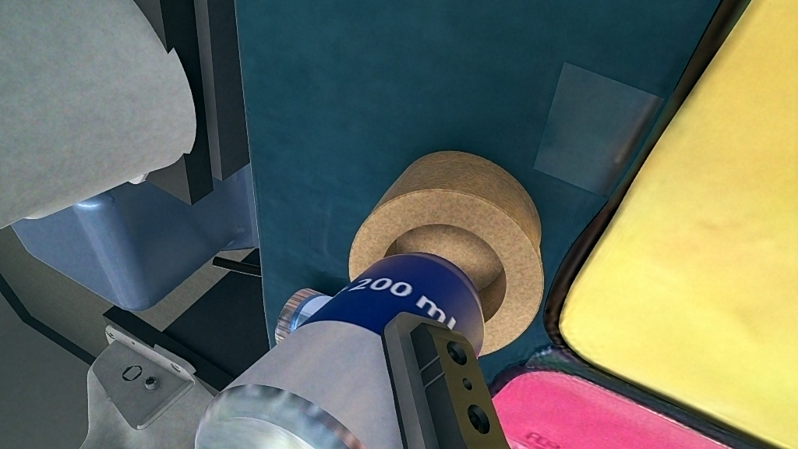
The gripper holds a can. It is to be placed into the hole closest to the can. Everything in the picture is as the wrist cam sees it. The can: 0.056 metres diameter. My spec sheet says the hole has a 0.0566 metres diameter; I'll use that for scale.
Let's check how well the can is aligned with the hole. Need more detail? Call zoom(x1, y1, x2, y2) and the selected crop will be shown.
zoom(290, 39, 700, 449)
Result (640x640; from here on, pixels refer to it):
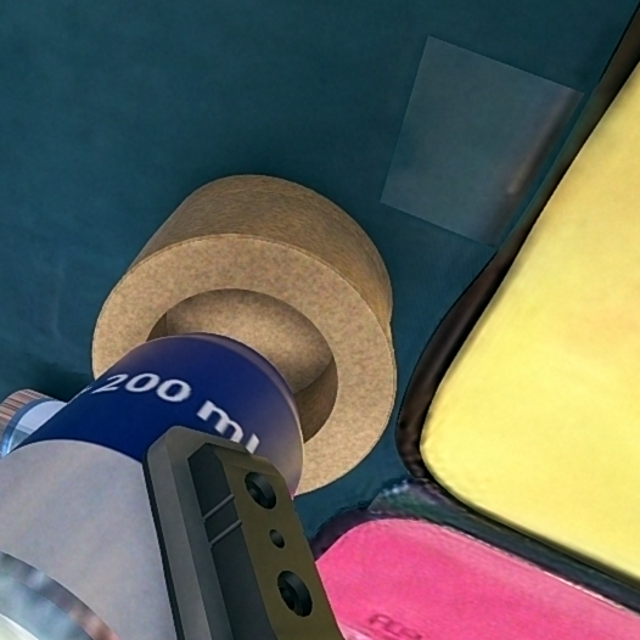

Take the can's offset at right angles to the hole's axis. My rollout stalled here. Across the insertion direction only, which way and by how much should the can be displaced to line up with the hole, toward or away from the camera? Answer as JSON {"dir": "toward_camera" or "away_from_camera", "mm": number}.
{"dir": "toward_camera", "mm": 5}

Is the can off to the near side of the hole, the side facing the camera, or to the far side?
far

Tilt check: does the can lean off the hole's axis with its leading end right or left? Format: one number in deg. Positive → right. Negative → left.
+11

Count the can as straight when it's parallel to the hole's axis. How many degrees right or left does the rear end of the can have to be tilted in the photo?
11° right.

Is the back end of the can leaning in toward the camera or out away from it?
toward

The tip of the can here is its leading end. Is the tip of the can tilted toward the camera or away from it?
away
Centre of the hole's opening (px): [236, 378]
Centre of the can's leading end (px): [210, 417]
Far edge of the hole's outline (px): [215, 454]
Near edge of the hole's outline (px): [261, 292]
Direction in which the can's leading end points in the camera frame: [0.38, -0.28, 0.88]
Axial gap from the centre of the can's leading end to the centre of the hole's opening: 14 mm
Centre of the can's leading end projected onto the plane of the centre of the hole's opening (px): [218, 389]
